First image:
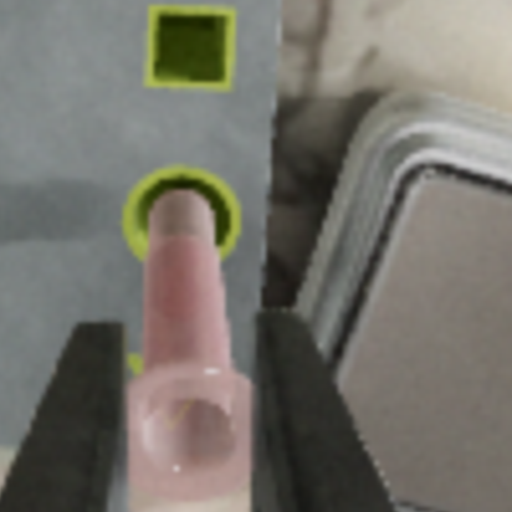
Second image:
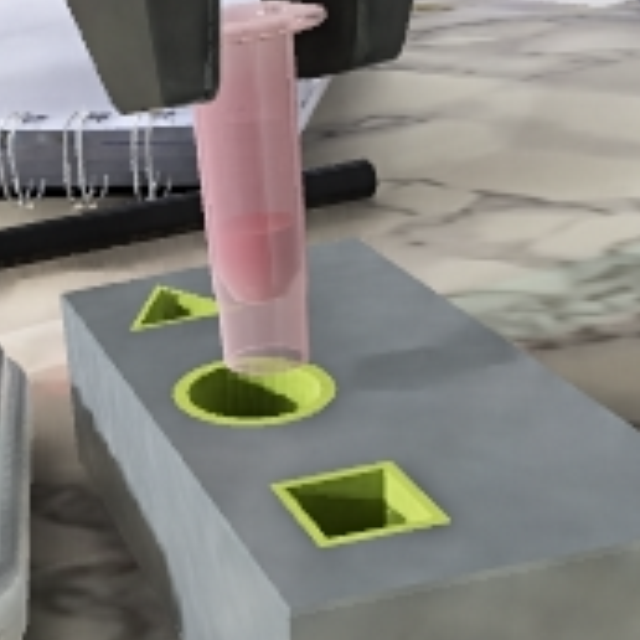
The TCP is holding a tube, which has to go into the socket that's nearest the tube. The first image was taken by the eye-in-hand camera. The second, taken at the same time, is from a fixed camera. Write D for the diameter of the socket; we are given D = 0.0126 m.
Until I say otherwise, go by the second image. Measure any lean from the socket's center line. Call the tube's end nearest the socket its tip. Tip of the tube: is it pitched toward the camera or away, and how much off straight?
Toward, 4°
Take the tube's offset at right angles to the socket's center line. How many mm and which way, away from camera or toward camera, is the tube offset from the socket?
3.0 mm toward the camera.
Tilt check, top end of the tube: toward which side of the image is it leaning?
Left
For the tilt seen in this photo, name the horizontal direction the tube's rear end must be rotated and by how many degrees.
Right, 2°
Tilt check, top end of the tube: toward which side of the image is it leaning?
Left
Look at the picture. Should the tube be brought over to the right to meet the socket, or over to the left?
left
